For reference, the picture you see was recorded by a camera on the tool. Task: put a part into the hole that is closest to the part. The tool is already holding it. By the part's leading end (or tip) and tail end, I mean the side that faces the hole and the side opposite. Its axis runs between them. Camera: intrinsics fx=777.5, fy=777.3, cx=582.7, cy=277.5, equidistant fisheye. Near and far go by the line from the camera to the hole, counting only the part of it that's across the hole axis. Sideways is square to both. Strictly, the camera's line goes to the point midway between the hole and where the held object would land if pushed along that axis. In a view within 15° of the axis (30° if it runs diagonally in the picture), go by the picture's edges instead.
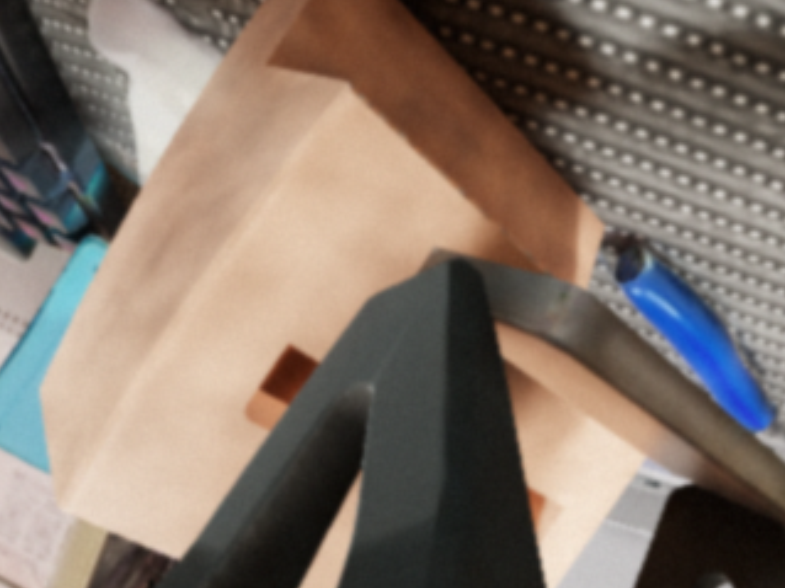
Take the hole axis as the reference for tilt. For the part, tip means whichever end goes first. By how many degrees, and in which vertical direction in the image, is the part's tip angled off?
5° down
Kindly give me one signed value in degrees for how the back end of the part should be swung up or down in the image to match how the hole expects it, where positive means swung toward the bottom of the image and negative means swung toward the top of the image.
+5°
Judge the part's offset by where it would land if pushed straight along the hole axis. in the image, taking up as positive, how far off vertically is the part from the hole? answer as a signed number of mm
+21 mm
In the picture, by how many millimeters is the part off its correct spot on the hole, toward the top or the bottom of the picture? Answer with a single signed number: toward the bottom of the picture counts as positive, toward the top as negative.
-21 mm
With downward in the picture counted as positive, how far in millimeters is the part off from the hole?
-21 mm
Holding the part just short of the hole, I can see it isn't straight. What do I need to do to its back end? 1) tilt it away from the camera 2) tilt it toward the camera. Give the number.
1
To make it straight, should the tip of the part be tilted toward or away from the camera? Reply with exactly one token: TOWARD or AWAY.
TOWARD
